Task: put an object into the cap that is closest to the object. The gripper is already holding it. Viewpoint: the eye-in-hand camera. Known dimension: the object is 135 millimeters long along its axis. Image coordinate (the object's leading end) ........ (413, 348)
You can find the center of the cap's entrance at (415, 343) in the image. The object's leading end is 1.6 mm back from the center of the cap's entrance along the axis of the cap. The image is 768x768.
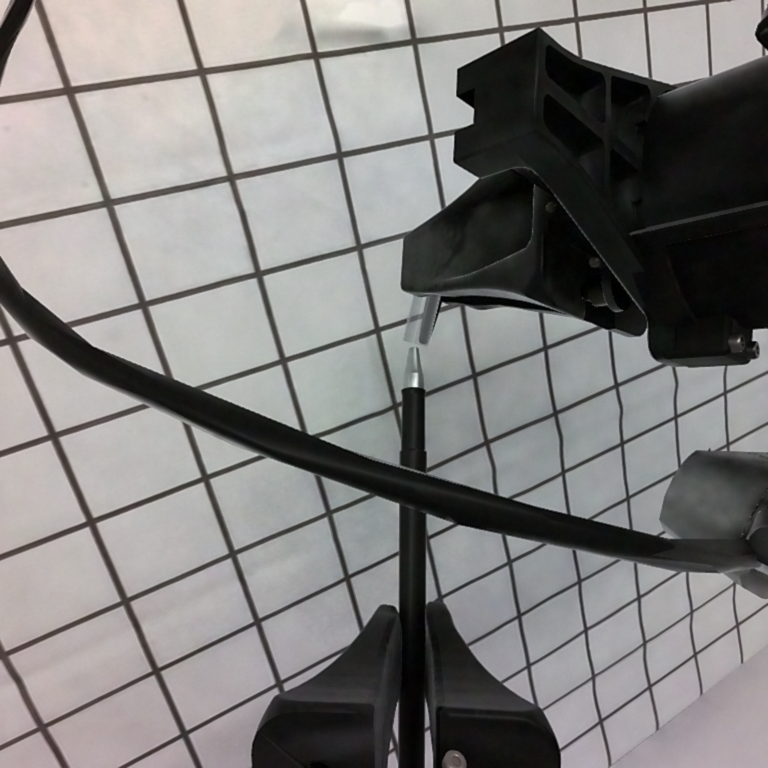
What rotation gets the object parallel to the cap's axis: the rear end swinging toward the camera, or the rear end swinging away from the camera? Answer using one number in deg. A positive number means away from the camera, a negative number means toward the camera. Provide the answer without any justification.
+20
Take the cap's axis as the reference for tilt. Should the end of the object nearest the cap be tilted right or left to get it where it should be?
right
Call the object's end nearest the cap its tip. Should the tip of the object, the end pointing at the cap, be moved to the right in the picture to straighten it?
Yes
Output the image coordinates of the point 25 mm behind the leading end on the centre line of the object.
(413, 417)
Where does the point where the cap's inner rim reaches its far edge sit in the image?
(415, 343)
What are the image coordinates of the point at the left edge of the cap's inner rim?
(403, 340)
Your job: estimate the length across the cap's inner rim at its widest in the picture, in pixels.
24 px
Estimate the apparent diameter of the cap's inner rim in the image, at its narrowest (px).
0 px
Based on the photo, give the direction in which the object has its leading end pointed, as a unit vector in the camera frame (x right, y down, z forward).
[0.02, -0.97, 0.25]
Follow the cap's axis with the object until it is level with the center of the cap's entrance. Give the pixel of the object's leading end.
(414, 343)
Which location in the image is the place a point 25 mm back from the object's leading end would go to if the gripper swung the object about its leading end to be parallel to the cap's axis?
(397, 416)
